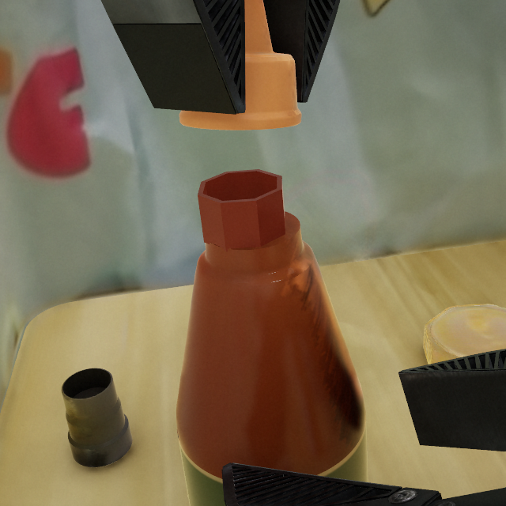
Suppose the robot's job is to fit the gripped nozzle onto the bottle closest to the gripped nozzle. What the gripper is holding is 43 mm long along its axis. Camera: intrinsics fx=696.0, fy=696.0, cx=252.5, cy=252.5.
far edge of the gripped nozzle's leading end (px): (238, 116)
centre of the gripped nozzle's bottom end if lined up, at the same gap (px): (233, 121)

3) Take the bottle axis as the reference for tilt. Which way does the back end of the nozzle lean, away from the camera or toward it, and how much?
Away from the camera, 10 degrees.

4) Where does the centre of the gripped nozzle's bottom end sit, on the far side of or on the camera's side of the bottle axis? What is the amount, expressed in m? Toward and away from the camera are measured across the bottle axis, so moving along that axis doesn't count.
0.0015 m to the camera's side

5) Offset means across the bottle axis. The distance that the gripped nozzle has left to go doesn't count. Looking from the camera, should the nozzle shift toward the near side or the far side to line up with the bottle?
Far side
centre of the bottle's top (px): (240, 185)
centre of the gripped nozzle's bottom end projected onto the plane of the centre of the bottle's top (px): (247, 186)
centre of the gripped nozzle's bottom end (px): (240, 122)

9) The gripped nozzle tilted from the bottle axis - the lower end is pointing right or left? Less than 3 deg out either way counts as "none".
left

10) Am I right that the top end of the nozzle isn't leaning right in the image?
No
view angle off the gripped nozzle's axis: 83 deg
